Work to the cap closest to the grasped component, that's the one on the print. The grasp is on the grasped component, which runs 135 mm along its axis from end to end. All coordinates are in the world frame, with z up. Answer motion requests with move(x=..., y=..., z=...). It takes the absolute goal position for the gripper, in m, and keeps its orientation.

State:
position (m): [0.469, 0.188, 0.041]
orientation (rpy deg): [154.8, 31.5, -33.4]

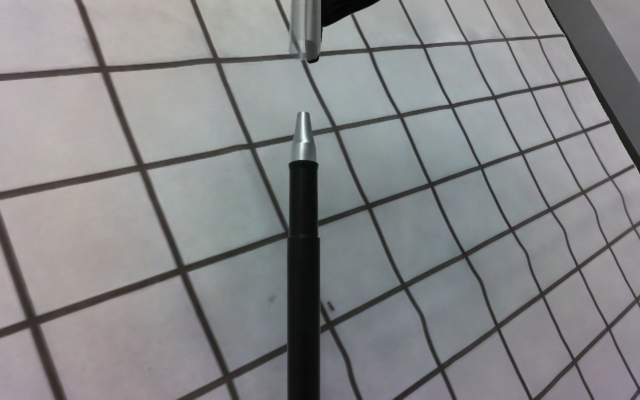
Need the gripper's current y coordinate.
0.188 m
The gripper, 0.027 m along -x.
move(x=0.442, y=0.188, z=0.041)
